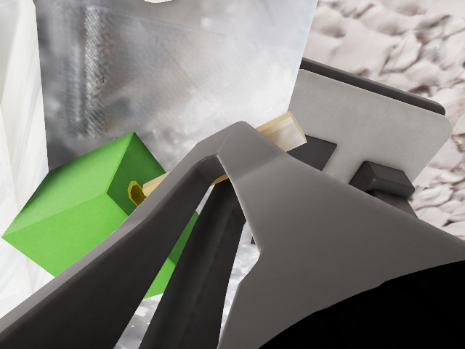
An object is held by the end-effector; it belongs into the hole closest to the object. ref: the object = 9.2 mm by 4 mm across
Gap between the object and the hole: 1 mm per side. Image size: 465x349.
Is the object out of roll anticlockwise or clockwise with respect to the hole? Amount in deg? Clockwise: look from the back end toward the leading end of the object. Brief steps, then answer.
Across its leading end, its midline runs from (142,187) to (164,204)
Matched to the hole, that would run from (143,185) to (164,206)
So it's rolled about 9° anticlockwise
So: anticlockwise, 9°
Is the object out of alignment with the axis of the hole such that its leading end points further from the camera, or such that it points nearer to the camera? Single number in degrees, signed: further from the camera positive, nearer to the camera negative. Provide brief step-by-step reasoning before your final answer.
Leading end at (154,196)
30 mm back along its center line: (247,151)
If it were straight, that would be at (252,156)
The difference has a component of 2.1 px nearer to the camera
At about 0.84 px/mm, that's 2.1 / 0.84 = 2.5 mm
Its back end leans asin(2.5 / 30) = 5° that way, so its leading end points further from the camera
So: 5
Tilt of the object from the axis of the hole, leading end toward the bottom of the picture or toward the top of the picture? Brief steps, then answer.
Leading end at (154,196)
30 mm back along its center line: (247,151)
If it were straight, that would be at (252,156)
The difference has a component of 6.5 px toward the top of the picture
At about 3.99 px/mm, that's 6.5 / 3.99 = 1.6 mm
Its back end leans asin(1.6 / 30) = 3° that way, so its leading end points toward the bottom of the picture
So: down
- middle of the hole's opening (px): (143,202)
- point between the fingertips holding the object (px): (234,151)
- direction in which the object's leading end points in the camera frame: [-0.85, 0.39, 0.36]
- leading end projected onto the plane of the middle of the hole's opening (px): (143,200)
